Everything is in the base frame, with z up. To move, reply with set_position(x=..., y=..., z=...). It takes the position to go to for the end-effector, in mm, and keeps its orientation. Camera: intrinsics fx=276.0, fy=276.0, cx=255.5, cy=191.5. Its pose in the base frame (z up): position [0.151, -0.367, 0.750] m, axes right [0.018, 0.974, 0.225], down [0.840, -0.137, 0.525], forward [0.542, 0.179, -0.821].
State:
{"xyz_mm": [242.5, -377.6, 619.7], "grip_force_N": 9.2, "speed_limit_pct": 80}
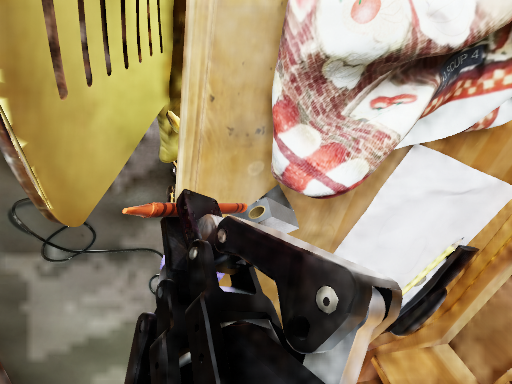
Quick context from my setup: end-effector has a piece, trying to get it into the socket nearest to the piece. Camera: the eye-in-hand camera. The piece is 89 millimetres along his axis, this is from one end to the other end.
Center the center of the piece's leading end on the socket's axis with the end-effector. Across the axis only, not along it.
set_position(x=240.9, y=-373.7, z=623.3)
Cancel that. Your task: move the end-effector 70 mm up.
set_position(x=242.5, y=-377.6, z=689.7)
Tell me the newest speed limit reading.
80%
